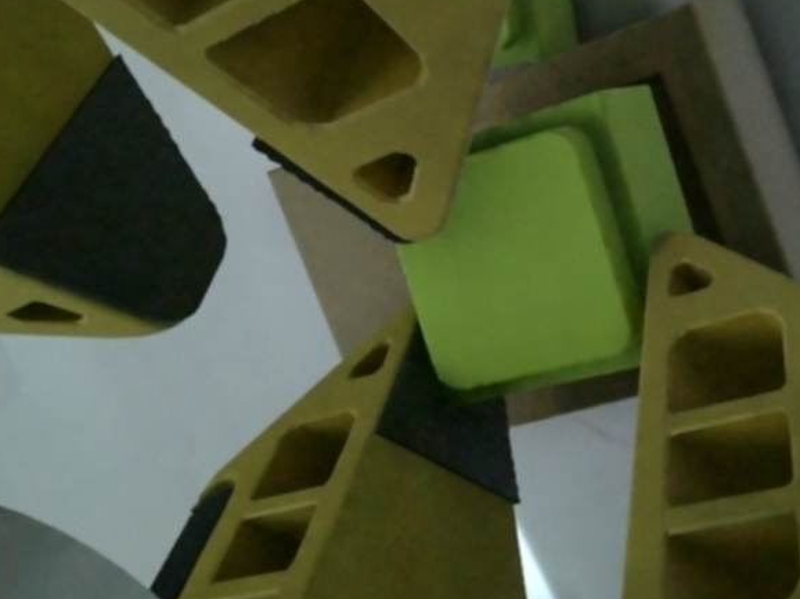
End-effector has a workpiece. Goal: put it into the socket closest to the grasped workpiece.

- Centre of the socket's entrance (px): (597, 214)
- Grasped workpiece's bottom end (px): (576, 231)
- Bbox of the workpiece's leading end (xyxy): [445, 84, 721, 365]
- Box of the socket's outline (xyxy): [463, 71, 741, 344]
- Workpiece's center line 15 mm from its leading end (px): (532, 251)
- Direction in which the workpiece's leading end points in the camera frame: [0.40, -0.13, 0.91]
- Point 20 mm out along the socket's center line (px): (550, 250)
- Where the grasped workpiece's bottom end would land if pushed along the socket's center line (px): (598, 214)
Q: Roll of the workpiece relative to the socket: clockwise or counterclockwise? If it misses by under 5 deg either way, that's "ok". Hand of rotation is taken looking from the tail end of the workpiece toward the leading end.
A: ok
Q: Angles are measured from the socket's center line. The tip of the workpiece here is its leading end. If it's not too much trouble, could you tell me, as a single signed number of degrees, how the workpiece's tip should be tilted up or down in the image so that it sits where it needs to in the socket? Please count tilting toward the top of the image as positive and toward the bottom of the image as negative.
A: +4°
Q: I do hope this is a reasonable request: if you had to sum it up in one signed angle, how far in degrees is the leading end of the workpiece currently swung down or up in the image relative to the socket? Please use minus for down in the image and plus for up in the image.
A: -4°
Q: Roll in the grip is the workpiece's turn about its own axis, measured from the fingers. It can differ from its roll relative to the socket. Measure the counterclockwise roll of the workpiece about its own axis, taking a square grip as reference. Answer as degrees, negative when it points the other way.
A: -1
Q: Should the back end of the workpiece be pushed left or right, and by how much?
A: Right, 3°
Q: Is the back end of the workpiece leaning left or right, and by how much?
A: Left, 3°
